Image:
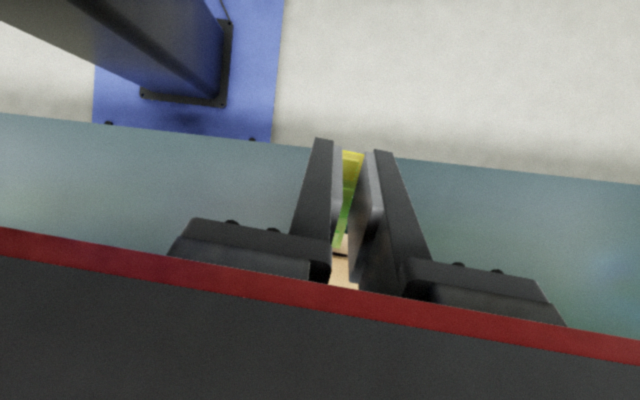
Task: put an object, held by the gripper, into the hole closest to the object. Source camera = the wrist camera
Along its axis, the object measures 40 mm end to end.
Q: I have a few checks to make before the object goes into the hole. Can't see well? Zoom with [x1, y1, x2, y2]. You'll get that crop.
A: [270, 170, 370, 270]
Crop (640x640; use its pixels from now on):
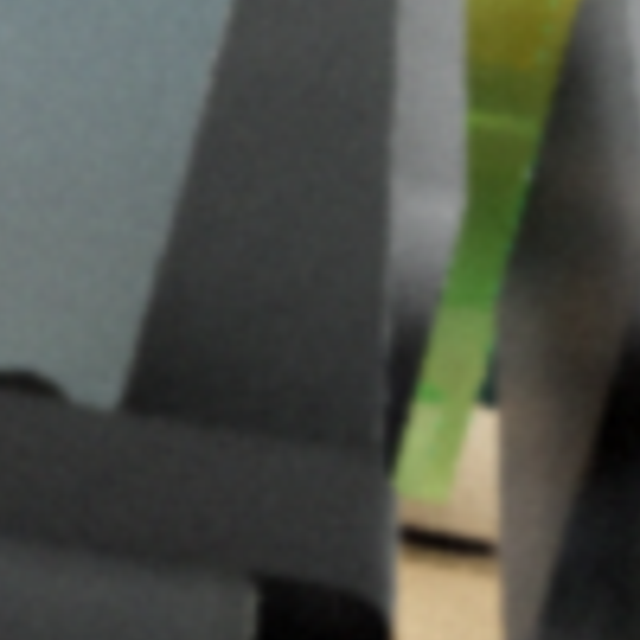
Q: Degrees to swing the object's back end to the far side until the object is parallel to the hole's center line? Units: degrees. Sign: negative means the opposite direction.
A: 25
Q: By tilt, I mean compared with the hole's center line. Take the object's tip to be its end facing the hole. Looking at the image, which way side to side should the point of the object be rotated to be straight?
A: Right
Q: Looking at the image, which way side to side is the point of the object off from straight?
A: Left
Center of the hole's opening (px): (414, 536)
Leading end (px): (375, 494)
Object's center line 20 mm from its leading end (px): (448, 217)
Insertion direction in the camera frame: [-0.20, 0.98, 0.09]
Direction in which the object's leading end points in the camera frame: [-0.19, 0.84, 0.51]
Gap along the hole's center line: 0.0015 m
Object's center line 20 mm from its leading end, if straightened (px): (443, 170)
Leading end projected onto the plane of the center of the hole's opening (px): (370, 518)
